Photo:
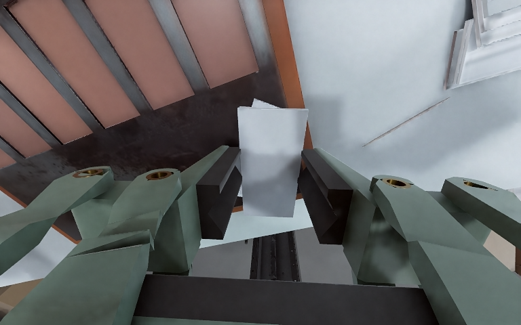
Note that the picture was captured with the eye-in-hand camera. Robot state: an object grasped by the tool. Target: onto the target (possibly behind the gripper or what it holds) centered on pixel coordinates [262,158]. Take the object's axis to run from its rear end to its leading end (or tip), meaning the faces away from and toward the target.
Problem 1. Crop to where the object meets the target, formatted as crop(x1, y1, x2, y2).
crop(170, 30, 400, 260)
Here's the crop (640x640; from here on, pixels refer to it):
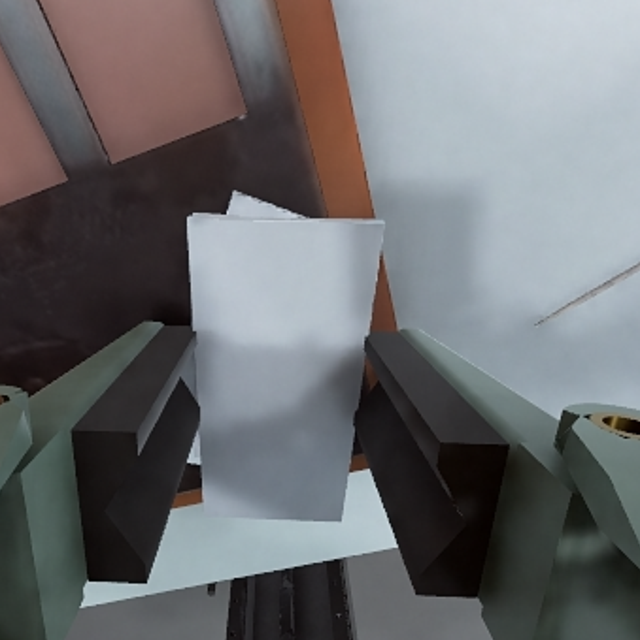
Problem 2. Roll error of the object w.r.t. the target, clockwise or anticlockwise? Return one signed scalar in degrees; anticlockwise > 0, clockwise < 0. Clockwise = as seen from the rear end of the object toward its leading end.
3
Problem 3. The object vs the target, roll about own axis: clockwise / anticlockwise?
Anticlockwise
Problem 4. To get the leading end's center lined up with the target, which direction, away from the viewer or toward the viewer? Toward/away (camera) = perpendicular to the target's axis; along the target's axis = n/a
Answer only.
Away
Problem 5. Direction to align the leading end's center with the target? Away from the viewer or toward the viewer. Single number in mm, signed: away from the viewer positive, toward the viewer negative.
6.9
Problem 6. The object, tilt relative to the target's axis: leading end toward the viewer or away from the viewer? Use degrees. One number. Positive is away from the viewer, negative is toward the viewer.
1
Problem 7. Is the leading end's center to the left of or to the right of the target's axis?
Right
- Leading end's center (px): (277, 391)
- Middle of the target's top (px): (257, 358)
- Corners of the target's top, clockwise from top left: (190, 213), (344, 223), (307, 466), (193, 458)
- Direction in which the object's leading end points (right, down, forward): [0.04, -0.50, 0.86]
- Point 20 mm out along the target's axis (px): (254, 401)
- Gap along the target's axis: 25.8 mm
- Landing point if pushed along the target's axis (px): (277, 337)
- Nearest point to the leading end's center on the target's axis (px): (253, 415)
